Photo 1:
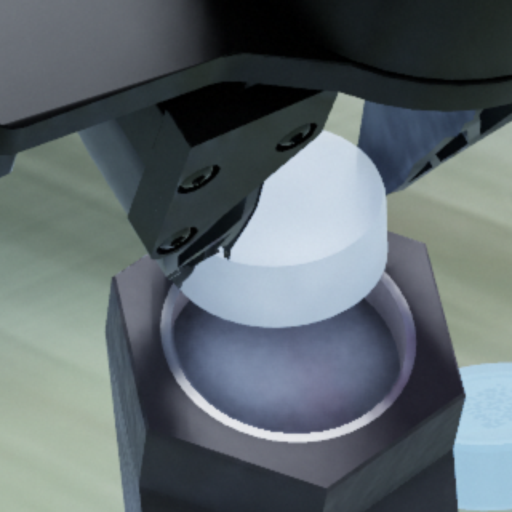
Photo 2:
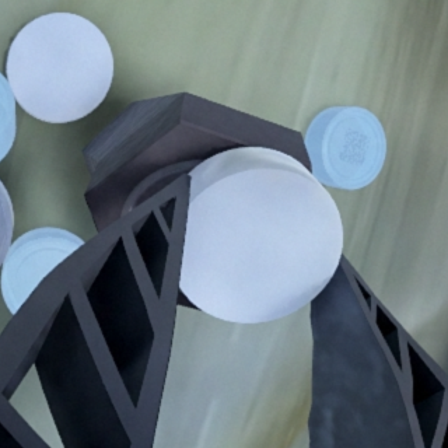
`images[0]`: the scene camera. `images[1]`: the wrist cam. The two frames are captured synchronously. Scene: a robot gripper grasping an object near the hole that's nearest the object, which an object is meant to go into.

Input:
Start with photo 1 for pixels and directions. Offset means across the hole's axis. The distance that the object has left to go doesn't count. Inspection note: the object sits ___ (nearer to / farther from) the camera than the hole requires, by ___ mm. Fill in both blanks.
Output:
Farther from, 10.2 mm
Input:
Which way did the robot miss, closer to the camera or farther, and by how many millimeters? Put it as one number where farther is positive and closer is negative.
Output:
+10.2 mm
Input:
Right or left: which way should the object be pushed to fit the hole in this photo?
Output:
It should be pushed to the right.
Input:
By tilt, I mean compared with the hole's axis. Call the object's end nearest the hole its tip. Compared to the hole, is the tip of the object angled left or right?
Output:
Right.
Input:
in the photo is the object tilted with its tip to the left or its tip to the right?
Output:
right
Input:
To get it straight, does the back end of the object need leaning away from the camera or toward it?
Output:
Toward the camera
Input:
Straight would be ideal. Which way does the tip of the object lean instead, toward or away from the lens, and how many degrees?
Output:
Toward the lens, 11°
